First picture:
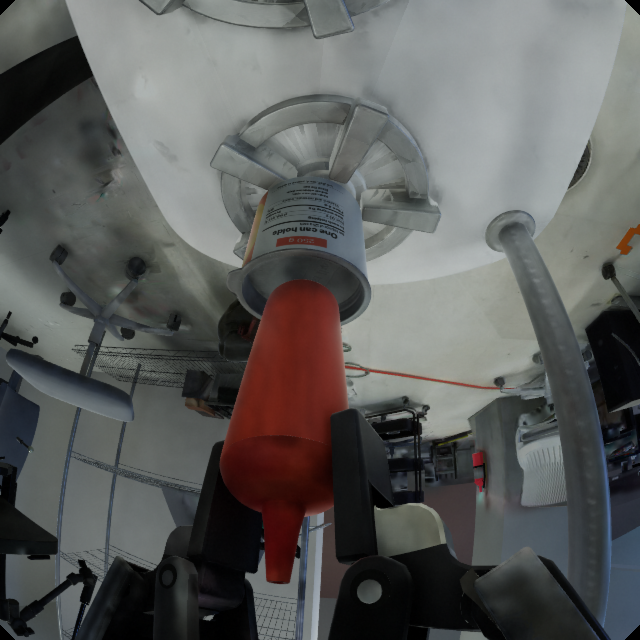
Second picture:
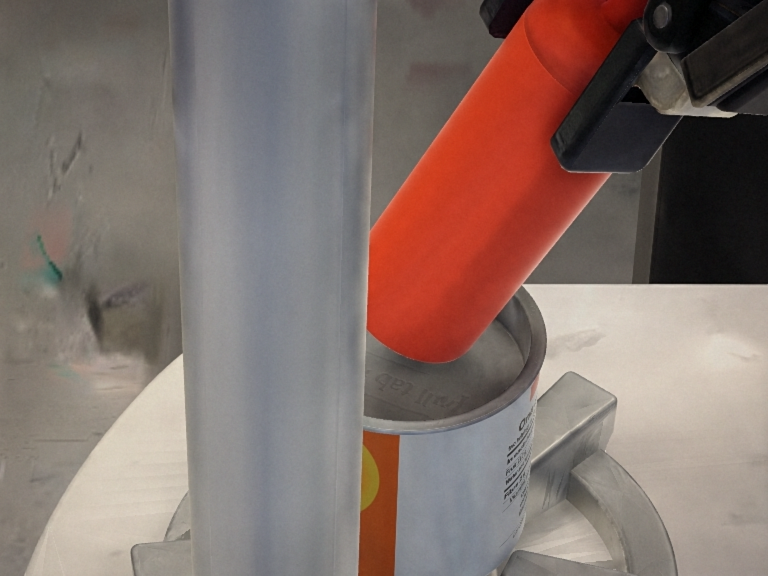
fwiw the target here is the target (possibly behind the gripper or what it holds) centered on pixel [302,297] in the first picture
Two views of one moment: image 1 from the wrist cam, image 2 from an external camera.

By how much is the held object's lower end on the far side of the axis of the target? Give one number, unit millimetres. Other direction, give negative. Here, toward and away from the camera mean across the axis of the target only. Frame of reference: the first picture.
0
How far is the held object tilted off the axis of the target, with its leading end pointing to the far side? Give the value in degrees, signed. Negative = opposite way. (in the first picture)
27
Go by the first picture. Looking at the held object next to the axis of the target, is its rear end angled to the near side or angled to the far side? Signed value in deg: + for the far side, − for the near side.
-27
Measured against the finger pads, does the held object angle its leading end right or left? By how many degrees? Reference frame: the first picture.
left, 1 degree
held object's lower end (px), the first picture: (302, 311)
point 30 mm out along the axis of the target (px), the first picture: (297, 353)
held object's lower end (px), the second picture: (407, 307)
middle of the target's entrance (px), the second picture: (405, 333)
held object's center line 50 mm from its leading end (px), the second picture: (516, 162)
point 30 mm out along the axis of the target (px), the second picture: (407, 232)
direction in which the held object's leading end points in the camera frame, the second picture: [-0.46, 0.63, 0.63]
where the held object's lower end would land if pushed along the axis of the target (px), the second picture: (406, 334)
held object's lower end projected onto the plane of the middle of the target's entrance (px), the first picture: (303, 296)
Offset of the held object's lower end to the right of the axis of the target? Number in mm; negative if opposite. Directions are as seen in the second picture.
0
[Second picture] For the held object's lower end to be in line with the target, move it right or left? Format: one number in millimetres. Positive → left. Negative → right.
0
